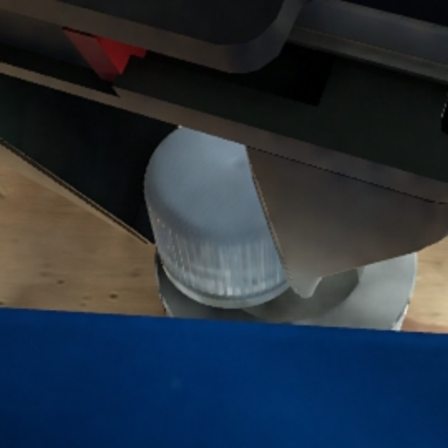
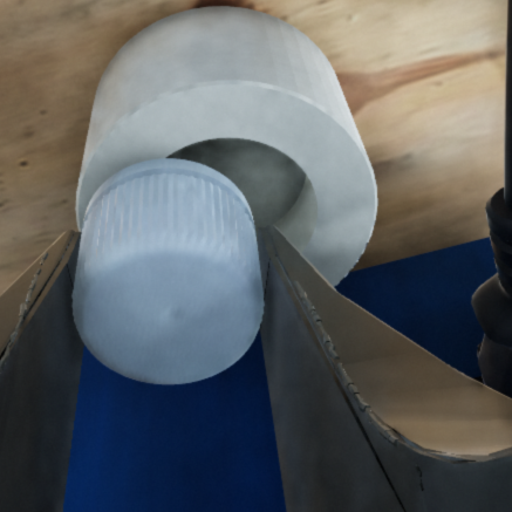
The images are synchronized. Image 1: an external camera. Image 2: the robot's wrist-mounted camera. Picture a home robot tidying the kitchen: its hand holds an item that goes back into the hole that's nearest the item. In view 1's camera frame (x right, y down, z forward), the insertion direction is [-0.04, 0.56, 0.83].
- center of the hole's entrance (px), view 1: (287, 249)
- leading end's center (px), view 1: (235, 242)
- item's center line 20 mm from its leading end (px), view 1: (230, 182)
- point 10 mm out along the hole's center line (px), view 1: (287, 222)
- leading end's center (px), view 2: (168, 231)
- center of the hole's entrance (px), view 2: (226, 216)
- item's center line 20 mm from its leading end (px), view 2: (167, 304)
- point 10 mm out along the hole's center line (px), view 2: (229, 250)
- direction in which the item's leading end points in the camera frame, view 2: [0.01, -0.45, 0.89]
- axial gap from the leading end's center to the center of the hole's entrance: 1 mm
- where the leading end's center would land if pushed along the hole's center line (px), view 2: (168, 228)
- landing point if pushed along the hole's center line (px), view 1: (235, 244)

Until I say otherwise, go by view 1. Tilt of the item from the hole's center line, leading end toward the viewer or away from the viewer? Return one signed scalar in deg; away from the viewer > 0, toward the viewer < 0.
-0.9

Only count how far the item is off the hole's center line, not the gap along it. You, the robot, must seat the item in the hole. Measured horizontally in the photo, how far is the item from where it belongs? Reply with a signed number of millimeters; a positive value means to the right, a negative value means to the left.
-11 mm

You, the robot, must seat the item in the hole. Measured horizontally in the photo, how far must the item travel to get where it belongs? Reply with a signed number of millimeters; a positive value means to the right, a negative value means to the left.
+11 mm

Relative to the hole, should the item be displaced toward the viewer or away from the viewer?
Toward the viewer

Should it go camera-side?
Yes.

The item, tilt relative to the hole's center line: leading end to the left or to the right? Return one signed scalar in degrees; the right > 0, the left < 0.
-0.7

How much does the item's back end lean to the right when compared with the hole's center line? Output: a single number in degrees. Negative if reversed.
0.7

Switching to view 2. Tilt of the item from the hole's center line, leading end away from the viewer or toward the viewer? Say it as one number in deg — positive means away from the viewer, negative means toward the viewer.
1.1
